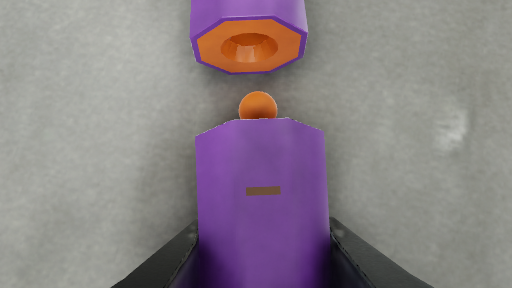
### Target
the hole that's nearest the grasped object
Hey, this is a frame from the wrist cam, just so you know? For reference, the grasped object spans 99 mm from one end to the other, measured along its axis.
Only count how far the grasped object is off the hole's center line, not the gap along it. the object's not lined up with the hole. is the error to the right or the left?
to the right
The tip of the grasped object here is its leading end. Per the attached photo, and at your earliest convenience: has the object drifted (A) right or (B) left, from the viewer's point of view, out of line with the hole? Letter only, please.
A
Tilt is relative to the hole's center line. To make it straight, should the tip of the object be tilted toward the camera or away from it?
The tip should be tilted 1.9° toward the camera.
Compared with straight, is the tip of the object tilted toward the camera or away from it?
The tip is tilted 1.9° away from the camera.
